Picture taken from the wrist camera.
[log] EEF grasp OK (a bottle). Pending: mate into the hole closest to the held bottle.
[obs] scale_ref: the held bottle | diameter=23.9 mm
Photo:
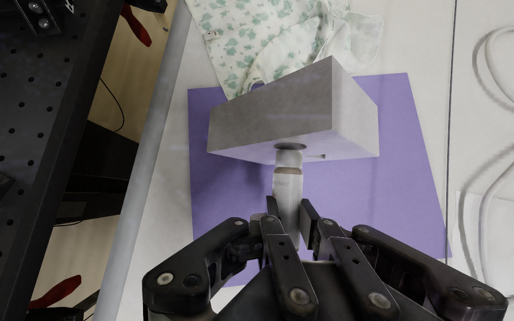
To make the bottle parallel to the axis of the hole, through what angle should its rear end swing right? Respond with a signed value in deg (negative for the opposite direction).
0.9
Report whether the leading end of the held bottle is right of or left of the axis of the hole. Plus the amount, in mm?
Left, 0.3 mm
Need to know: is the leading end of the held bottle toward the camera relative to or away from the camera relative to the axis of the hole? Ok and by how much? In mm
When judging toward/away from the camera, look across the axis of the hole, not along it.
Can't tell exactly from this view: somewhere between 0.0 mm and 14.0 mm away. A closer look or another angle would help.
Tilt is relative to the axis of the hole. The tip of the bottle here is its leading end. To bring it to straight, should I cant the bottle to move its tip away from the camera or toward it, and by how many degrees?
Tip away from the camera, 6.0°
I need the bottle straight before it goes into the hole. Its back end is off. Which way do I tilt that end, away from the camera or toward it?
Toward the camera.
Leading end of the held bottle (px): [289, 150]
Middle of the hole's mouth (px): [289, 146]
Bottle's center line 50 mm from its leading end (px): [286, 213]
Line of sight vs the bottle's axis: 83.8°
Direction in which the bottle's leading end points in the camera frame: [0.06, -1.00, 0.05]
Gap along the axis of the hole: 2.7 mm
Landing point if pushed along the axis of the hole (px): [289, 147]
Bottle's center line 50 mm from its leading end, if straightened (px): [287, 214]
